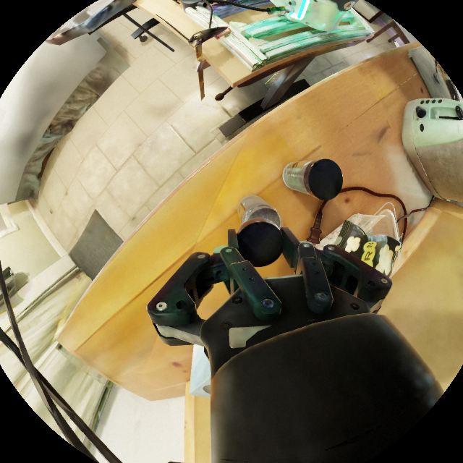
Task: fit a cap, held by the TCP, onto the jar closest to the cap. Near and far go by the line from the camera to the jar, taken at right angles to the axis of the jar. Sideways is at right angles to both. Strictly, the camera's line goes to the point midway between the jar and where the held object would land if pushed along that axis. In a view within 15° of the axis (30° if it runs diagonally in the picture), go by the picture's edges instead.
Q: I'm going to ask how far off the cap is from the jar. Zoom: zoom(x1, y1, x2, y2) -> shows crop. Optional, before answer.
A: zoom(210, 170, 310, 270)
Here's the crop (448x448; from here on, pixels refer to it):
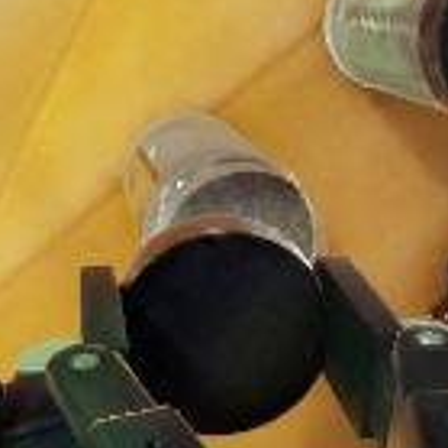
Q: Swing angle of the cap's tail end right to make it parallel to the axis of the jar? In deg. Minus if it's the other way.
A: +4
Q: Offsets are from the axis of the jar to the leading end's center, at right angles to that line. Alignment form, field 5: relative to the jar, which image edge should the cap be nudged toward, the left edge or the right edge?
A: Right edge
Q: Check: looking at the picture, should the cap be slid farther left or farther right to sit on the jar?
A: Farther right
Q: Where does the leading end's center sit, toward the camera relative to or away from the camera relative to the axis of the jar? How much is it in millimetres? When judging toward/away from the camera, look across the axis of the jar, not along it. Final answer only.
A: Away, 2.4 mm
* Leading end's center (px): (216, 315)
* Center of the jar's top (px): (239, 245)
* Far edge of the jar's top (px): (274, 307)
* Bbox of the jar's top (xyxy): [162, 169, 312, 317]
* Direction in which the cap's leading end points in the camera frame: [0.01, -0.35, 0.94]
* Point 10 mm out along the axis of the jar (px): (248, 258)
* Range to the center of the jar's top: 19.4 cm
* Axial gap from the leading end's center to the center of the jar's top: 21.8 mm
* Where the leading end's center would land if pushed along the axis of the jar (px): (199, 281)
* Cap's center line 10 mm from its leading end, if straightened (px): (225, 333)
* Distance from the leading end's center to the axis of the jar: 12.5 mm
